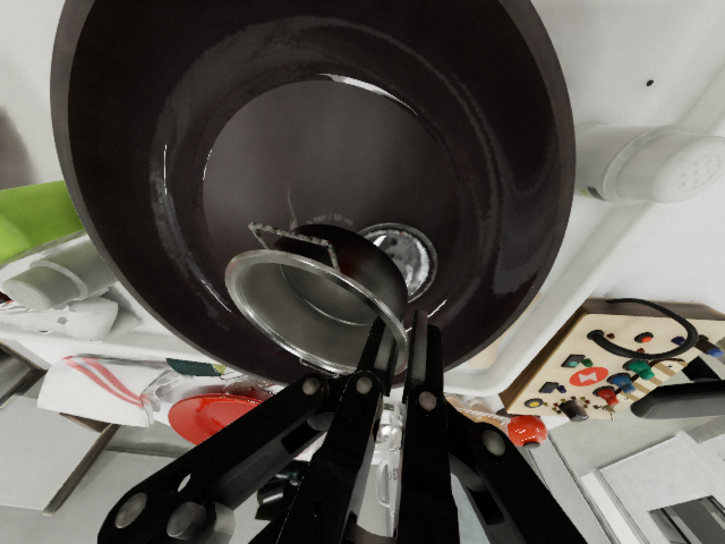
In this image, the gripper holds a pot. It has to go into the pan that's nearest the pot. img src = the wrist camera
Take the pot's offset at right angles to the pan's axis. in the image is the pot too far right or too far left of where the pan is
too far right
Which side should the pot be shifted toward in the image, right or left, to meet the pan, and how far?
Left, 15.4 mm
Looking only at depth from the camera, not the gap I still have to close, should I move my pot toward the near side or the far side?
Toward the far side.
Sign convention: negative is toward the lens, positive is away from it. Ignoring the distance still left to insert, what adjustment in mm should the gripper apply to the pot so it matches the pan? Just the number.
7.4
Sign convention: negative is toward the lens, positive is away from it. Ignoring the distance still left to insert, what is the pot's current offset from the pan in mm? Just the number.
-7.4
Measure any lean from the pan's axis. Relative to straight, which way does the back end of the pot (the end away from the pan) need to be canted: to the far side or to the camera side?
Camera side
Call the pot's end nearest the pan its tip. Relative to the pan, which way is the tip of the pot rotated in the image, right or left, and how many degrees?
Right, 12 degrees
